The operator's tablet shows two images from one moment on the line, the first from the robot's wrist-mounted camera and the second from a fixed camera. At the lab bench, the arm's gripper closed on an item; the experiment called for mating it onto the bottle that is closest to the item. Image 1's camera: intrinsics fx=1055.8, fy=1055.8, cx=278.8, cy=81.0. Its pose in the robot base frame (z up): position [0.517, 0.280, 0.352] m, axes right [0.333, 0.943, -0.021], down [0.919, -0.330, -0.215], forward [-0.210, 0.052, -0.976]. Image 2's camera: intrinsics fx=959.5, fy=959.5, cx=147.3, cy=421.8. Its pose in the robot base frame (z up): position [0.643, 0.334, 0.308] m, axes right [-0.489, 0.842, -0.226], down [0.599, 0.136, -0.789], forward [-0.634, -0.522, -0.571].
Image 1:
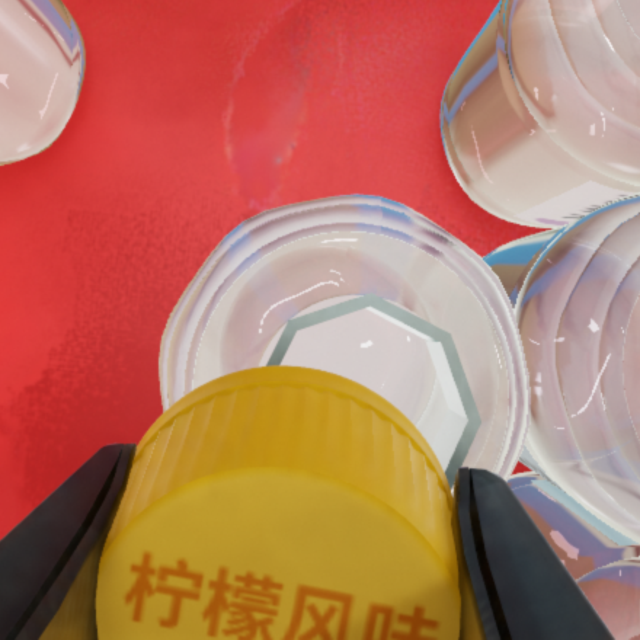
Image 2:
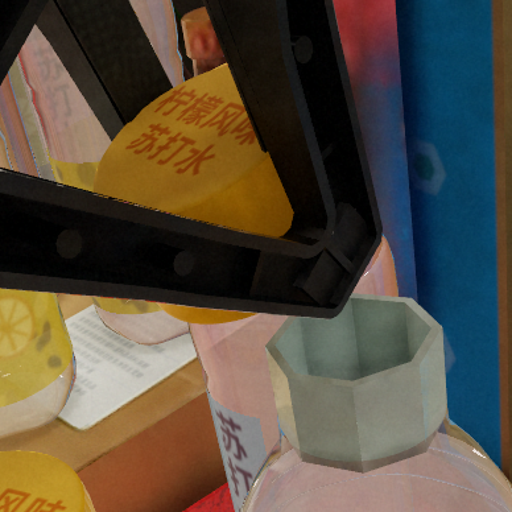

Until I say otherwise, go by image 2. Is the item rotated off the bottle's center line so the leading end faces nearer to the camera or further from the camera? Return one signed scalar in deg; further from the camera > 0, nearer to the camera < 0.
11
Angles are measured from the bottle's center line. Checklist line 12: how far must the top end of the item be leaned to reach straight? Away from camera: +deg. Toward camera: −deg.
11°
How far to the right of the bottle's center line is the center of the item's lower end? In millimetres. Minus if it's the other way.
-12.3
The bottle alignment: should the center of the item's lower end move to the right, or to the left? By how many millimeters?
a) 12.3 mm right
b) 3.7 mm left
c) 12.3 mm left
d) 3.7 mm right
a
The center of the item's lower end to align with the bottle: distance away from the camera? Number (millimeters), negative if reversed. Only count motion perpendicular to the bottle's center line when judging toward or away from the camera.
-0.2
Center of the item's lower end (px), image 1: (285, 528)
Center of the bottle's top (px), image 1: (365, 412)
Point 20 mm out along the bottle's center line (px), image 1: (377, 431)
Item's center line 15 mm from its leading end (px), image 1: (275, 628)
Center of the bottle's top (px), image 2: (351, 337)
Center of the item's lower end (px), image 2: (249, 240)
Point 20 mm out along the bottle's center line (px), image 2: (336, 214)
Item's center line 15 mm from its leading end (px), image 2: (203, 157)
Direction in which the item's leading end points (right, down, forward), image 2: [0.47, 0.60, 0.65]
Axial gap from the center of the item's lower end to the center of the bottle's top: 18.4 mm
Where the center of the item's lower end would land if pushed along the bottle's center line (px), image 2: (269, 349)
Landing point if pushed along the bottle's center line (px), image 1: (287, 495)
